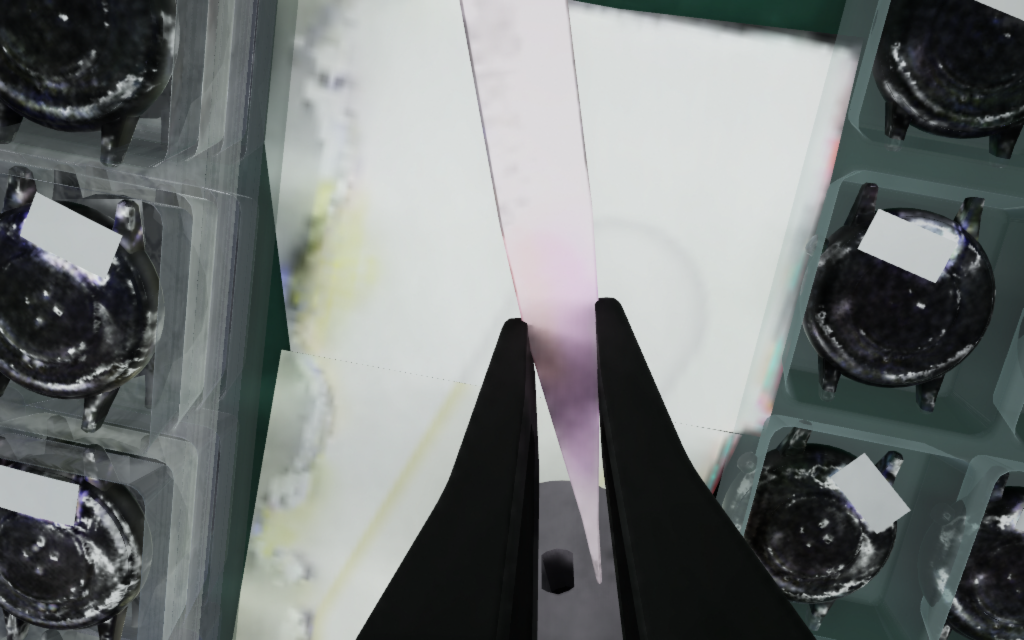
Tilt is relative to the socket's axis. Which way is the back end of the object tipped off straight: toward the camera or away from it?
The back end is tipped away from the camera.
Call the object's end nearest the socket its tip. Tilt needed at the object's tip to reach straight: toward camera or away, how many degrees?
Away, 4°
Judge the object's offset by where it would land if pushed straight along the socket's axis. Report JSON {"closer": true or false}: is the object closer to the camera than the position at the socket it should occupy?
{"closer": true}
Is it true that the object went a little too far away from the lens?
No
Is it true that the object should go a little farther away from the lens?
Yes
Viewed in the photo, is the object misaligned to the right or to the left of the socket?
Right
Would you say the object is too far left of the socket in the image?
No
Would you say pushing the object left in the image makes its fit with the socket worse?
No
